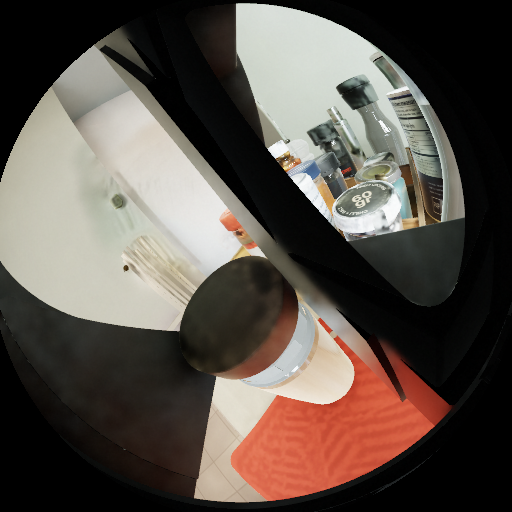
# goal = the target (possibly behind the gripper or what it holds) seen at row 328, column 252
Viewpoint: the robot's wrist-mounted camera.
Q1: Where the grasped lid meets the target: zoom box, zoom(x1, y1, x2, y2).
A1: zoom(150, 230, 340, 420)
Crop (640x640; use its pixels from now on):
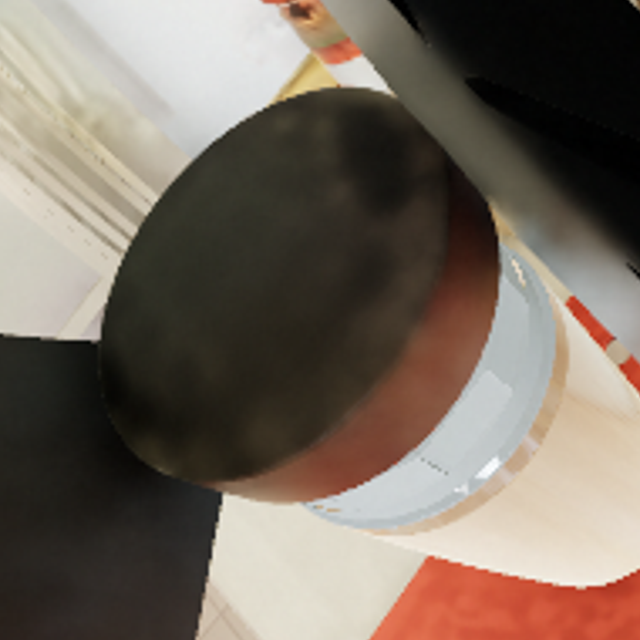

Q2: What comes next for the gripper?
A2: Swing the grasped lid's back end 3 deg up in the image and 8 deg away from the camera, pivoting on its leading end. Then guide it straight on.

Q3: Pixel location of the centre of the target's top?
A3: [345, 332]

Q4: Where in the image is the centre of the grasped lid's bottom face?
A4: [307, 304]

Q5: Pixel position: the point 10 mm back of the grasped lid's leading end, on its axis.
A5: [254, 268]

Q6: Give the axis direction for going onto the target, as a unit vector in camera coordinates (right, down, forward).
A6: [0.59, 0.68, 0.42]

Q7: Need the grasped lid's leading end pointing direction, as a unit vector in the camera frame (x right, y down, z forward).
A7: [0.55, 0.63, 0.56]

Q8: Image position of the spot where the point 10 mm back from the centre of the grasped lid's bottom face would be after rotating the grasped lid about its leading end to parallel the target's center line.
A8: [252, 259]

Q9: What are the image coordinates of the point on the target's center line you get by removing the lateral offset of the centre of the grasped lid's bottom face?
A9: [309, 304]

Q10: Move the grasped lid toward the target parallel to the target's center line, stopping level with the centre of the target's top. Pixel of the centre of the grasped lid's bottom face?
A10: [343, 332]

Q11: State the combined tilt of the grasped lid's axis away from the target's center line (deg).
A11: 9 deg
